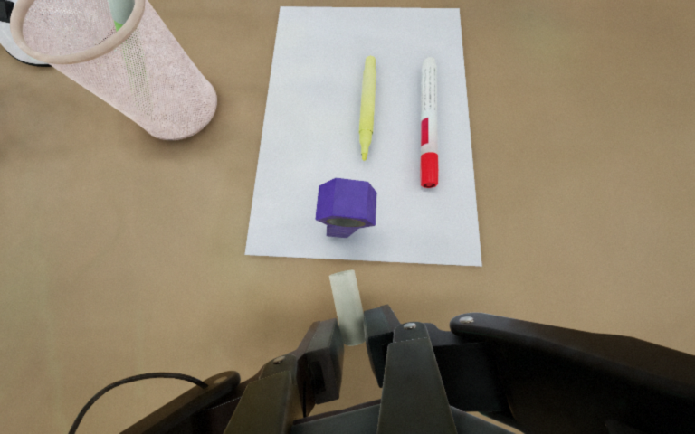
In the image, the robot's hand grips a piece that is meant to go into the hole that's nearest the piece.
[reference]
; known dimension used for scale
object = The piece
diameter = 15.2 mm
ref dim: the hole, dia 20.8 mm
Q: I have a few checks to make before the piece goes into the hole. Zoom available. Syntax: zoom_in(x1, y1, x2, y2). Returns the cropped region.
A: zoom_in(240, 190, 460, 410)
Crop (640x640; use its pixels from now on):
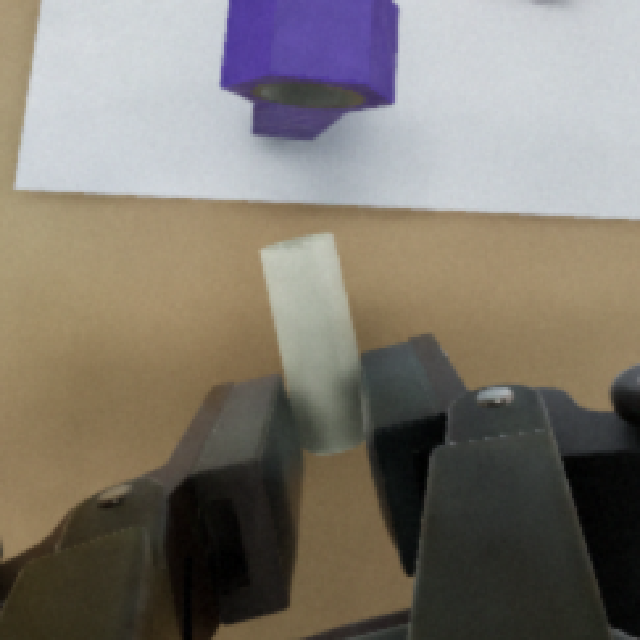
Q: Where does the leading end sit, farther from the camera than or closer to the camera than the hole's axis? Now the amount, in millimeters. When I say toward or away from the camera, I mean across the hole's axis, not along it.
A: Can't tell exactly from this view: somewhere between 6 mm closer and 7 mm farther. I'd look again from closer, or from another side.
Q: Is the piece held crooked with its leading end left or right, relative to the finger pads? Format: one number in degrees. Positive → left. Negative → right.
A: -1.2
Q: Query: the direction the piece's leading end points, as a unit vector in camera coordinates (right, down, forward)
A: [-0.21, -0.97, 0.12]
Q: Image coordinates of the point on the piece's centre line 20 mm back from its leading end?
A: [317, 341]
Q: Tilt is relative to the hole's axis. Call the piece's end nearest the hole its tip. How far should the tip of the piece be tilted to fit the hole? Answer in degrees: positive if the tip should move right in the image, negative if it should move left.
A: +16.7°
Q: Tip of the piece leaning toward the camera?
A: Yes
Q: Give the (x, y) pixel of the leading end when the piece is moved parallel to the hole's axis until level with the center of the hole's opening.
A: [307, 94]
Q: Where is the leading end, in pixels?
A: [296, 242]
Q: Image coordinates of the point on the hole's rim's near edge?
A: [309, 85]
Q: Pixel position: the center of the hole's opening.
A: [308, 96]
